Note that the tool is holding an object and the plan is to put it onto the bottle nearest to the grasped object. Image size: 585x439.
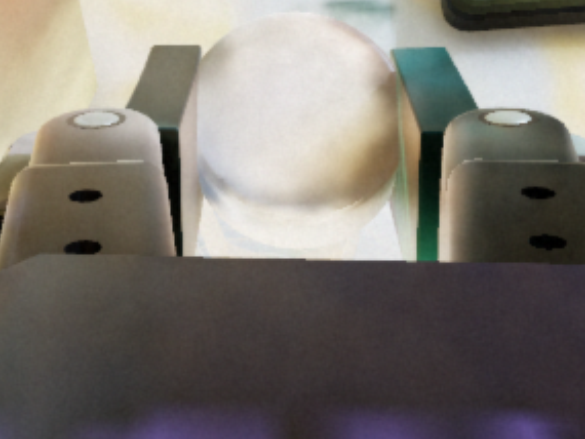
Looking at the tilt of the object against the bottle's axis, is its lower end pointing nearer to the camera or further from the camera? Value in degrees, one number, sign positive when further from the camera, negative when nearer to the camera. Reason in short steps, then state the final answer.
Lower end at [295, 149]
10 mm back along its center line: [296, 122]
If it were straight, that would be at [300, 117]
The difference has a component of 5.6 px nearer to the camera
At about 7.1 px/mm, that's 5.6 / 7.1 = 0.8 mm
Its upper end leans asin(0.8 / 10) = 5° that way, so its lower end points further from the camera
=> 5
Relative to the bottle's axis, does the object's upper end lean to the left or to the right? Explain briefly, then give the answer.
Lower end at [295, 149]
10 mm back along its center line: [296, 122]
If it were straight, that would be at [300, 117]
The difference has a component of 3.4 px to the left
At about 7.91 px/mm, that's 3.4 / 7.91 = 0.4 mm
Its upper end leans asin(0.4 / 10) = 2° that way, so its lower end points to the right
=> Left
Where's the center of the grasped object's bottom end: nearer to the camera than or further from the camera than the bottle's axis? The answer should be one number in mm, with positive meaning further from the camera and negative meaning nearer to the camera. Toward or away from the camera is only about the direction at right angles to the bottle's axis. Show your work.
Lower end at [295, 149], bottle at [280, 192]
Gap along the axis ≈ 3.2 mm
Pushed straight on, it lands at [294, 159]
Its miss has a component of 34.5 px further from the camera
Scale that way ≈ 6.76 px/mm
Offset = 34.5 / 6.76 = 5.1 mm
=> 5.1
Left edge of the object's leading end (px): [191, 135]
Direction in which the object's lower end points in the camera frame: [0.04, 0.36, 0.93]
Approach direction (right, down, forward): [-0.01, 0.42, 0.91]
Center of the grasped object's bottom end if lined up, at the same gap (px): [281, 183]
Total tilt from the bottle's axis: 5°
